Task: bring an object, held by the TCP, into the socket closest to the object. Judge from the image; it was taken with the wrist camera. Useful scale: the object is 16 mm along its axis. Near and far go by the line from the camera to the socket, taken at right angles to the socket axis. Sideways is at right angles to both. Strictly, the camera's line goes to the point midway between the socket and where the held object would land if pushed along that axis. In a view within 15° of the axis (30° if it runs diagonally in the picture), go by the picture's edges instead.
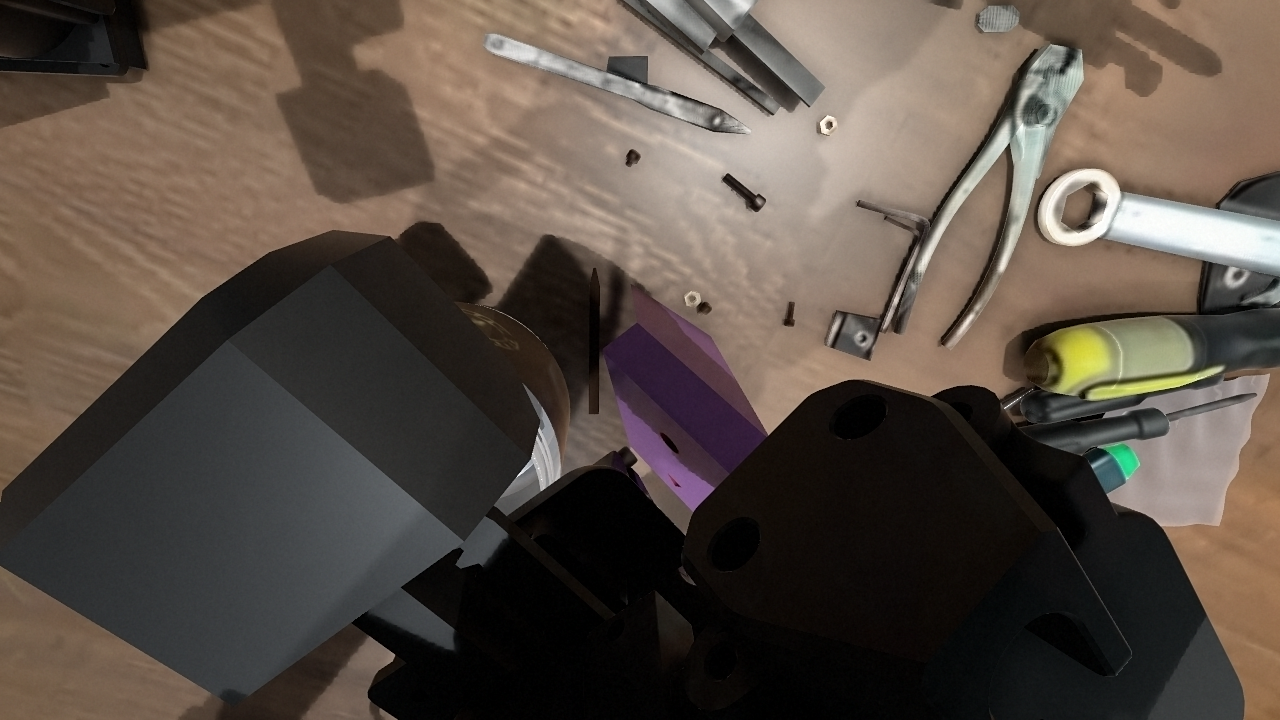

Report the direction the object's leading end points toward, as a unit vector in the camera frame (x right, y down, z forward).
[0.77, -0.64, 0.07]

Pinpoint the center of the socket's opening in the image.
[669, 443]

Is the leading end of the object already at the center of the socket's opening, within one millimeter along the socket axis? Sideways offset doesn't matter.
no

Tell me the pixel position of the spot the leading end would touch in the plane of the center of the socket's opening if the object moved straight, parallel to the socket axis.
[659, 429]

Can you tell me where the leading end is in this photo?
[632, 452]

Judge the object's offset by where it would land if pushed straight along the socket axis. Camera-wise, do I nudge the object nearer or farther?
farther

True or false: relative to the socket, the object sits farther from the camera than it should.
False

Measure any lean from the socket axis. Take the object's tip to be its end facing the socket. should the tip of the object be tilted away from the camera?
yes

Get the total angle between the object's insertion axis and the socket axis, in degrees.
12°
